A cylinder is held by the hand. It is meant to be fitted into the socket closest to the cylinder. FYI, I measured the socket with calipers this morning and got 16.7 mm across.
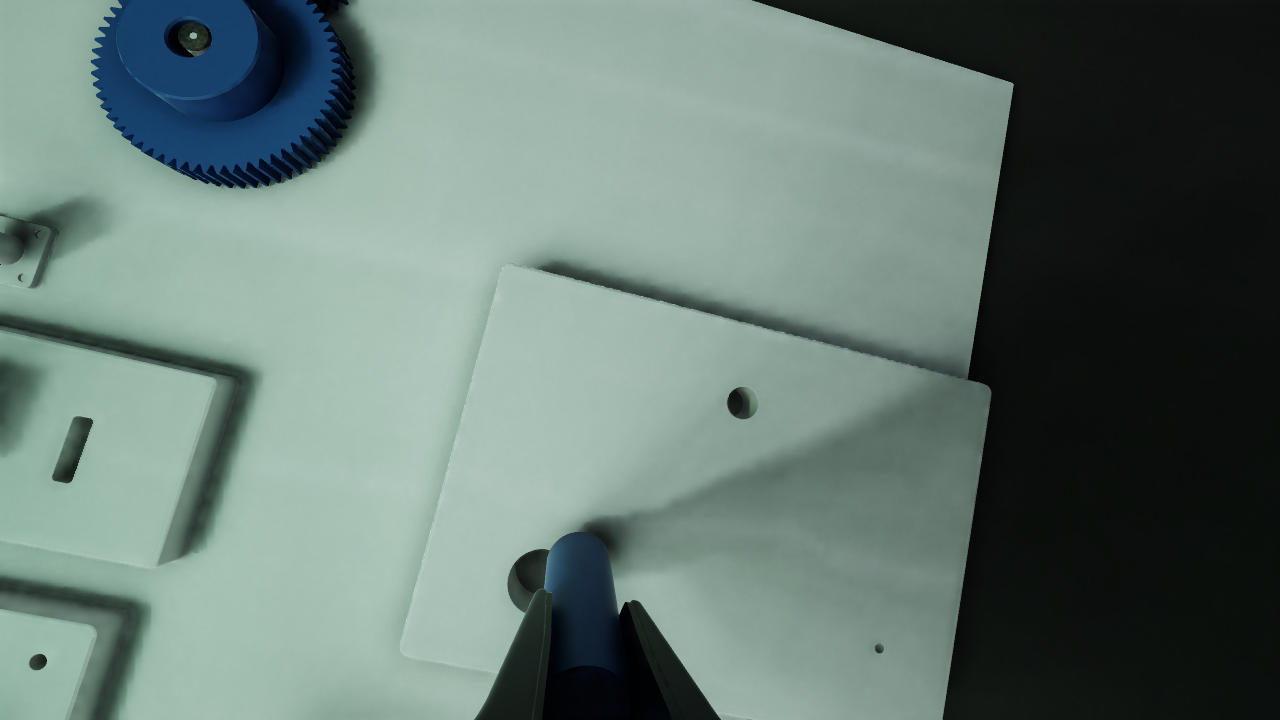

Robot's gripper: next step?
Swing the cylinder's back end 3° left and 9° toward the camera, pivoting on its leading end. Move the cylinder 8.9 mm left and 8.1 mm away from the camera. Then guide it straight in.
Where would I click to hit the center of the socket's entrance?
(540,582)
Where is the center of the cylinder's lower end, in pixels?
(578,561)
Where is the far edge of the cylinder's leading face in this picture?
(573,590)
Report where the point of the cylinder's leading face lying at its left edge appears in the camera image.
(547,558)
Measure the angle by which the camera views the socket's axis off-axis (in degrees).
20°
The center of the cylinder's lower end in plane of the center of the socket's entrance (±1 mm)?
No
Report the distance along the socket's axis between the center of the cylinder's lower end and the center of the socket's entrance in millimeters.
5.2 mm
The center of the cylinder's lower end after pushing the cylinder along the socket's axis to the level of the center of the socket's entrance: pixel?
(578,554)
